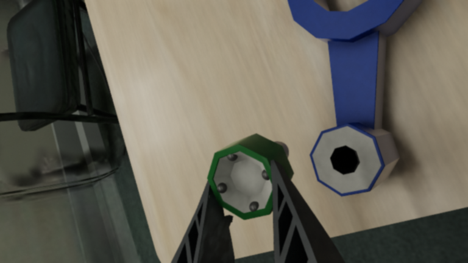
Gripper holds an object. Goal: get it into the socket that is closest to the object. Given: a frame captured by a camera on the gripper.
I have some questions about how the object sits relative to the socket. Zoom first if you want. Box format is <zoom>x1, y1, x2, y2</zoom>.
<zoom>190, 60, 370, 240</zoom>
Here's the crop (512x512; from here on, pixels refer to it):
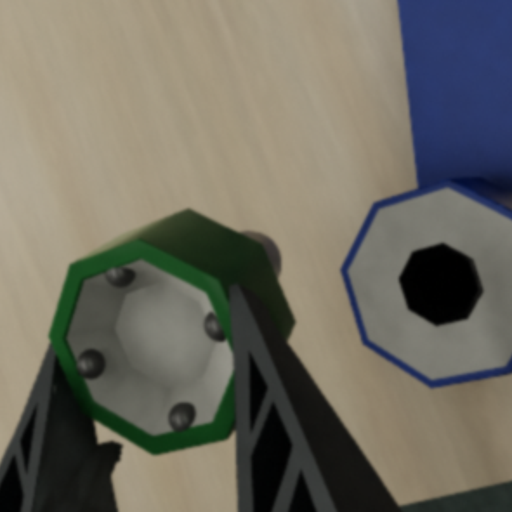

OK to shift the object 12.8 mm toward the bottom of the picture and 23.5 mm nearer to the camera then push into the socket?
No. Swing the object's rear end 13° toward the top of the picture and 5° further from the camera, pivoting on its leading end. Then make that move, and push it straight in.
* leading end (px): (255, 257)
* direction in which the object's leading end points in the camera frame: [0.46, -0.24, 0.85]
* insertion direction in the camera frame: [0.60, -0.04, 0.80]

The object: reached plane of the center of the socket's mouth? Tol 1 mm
no
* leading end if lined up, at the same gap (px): (397, 299)
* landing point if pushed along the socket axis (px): (307, 247)
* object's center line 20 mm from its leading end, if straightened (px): (196, 267)
